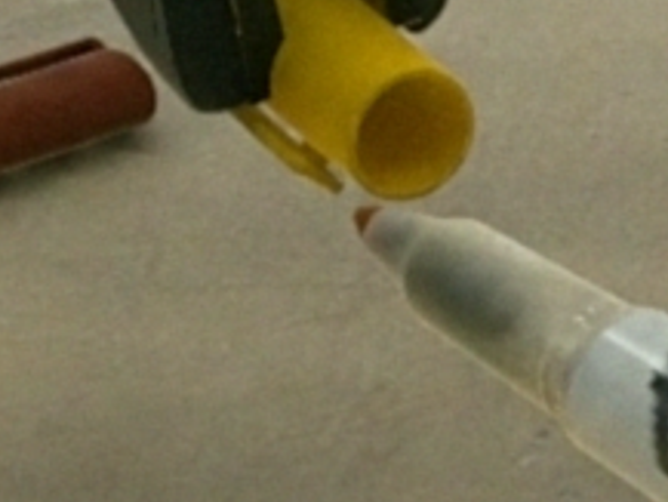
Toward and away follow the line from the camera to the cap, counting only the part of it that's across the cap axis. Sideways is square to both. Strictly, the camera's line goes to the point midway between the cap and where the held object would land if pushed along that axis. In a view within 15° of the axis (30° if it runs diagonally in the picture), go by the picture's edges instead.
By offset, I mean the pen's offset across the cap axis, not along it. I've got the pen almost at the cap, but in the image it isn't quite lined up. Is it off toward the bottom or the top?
bottom

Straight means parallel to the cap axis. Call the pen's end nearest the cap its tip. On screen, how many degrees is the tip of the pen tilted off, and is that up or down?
6°, down

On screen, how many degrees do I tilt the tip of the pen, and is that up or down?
6°, up

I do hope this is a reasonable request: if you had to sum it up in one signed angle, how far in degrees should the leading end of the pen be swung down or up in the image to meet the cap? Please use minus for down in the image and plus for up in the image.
+6°

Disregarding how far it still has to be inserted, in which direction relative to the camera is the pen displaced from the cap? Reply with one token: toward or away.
toward

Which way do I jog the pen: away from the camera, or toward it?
away
